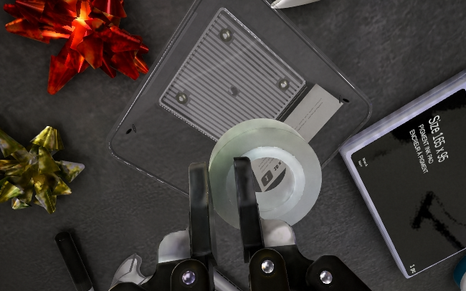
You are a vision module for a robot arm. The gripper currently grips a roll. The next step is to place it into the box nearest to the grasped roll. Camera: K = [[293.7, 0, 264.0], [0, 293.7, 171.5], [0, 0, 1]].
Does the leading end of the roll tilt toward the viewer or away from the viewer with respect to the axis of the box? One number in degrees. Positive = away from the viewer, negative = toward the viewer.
+7

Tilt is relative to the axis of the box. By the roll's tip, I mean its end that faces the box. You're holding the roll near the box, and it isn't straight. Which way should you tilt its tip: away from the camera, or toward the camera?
toward

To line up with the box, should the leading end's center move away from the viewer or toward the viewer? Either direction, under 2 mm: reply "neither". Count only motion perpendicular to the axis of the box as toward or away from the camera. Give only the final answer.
Toward
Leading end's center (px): [260, 169]
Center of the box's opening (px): [246, 129]
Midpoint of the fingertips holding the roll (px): [222, 173]
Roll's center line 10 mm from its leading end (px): [263, 176]
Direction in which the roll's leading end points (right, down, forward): [-0.13, -0.38, 0.92]
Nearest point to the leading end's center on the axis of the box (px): [247, 133]
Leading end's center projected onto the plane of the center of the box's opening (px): [259, 164]
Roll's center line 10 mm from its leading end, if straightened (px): [264, 178]
